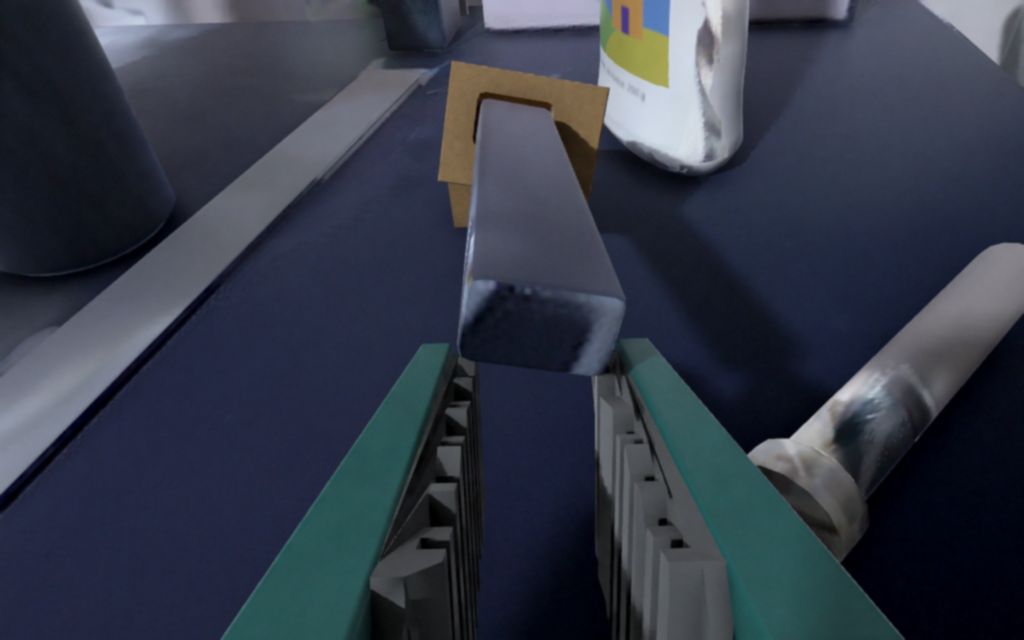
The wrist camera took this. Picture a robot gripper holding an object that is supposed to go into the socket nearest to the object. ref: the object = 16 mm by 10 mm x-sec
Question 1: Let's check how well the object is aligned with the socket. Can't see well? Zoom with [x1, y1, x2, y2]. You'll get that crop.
[420, 30, 620, 230]
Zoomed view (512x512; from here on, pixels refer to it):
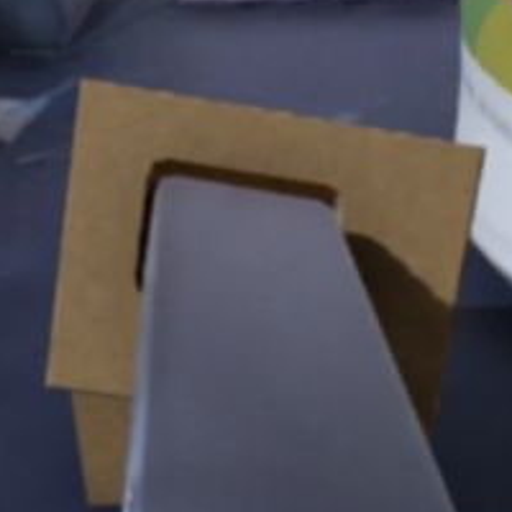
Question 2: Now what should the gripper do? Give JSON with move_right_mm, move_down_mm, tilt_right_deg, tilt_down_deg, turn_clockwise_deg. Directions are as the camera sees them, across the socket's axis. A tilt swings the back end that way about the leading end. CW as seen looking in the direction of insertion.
{"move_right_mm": 0.4, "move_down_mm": -0.2, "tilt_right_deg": 2, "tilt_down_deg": -13, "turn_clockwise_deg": -1}
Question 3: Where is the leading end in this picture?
(238, 243)
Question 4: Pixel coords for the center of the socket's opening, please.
(238, 242)
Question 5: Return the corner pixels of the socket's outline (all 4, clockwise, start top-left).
(149, 155), (347, 188), (324, 326), (131, 295)
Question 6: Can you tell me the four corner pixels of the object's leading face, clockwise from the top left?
(158, 170), (336, 201), (314, 313), (142, 284)
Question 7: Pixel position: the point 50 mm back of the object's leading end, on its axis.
(262, 425)
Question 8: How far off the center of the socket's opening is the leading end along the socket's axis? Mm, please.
Hard to tell from nearly end-on: about 0 to 13 mm. A side view would help.
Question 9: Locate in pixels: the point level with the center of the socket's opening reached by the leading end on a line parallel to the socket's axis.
(234, 244)
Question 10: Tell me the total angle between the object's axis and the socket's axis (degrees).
14°
